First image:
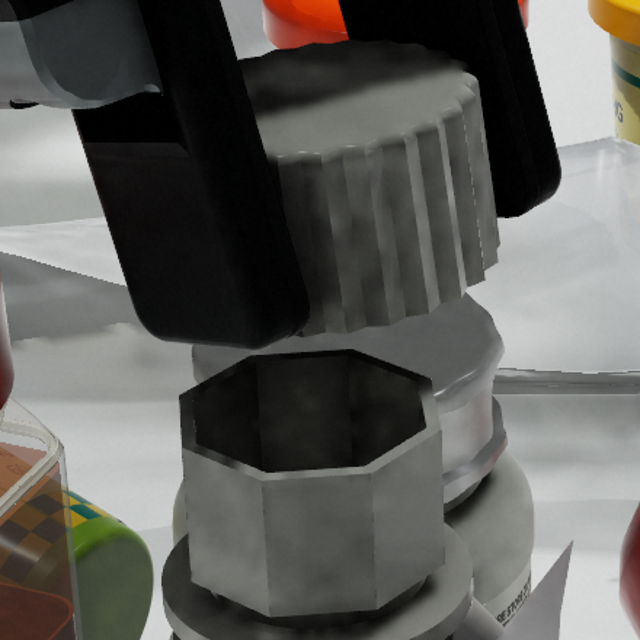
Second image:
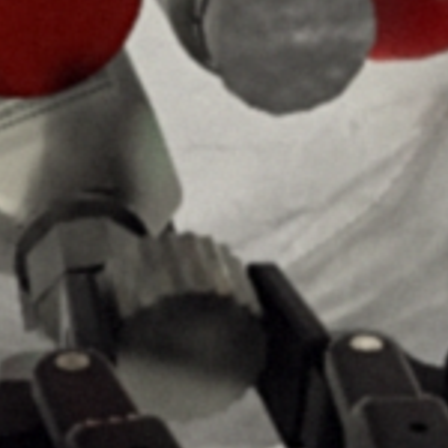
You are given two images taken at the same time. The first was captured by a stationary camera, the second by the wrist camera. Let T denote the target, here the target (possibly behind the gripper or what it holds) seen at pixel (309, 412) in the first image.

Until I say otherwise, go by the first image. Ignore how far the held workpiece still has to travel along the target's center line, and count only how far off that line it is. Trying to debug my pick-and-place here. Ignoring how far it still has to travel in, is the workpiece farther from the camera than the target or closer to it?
Farther

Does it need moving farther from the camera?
No.

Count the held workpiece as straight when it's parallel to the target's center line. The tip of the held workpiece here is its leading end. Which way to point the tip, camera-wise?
Away from the camera.

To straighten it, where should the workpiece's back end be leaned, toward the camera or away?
It should be leaned toward the camera.

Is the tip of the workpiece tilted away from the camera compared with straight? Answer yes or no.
no

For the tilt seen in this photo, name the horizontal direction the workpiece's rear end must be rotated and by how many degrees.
Right, 6°

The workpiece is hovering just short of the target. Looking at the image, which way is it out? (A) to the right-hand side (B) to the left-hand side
A
